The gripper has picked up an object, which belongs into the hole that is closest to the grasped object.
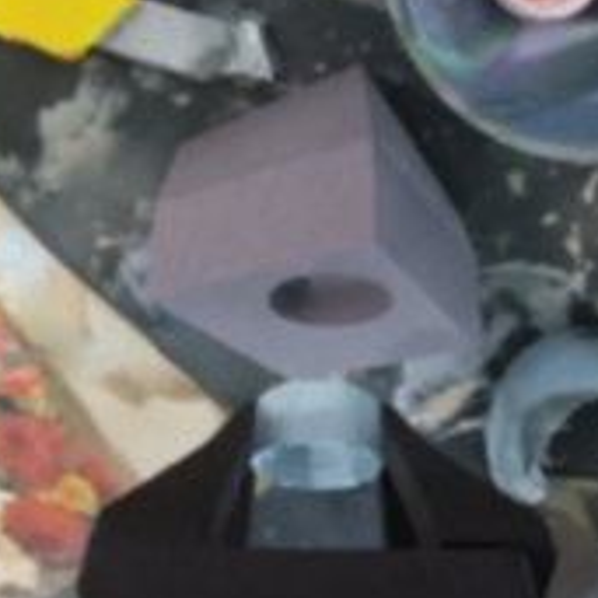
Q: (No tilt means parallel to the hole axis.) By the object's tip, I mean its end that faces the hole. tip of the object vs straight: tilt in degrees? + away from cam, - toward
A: +9°
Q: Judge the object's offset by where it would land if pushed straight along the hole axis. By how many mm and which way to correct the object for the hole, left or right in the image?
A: 3 mm right
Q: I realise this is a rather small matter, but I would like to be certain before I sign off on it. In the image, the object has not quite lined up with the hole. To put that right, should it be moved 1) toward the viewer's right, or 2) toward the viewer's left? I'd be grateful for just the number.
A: 1
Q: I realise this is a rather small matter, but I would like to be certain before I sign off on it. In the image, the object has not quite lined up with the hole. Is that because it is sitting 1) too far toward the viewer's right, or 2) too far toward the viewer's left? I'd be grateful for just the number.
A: 2
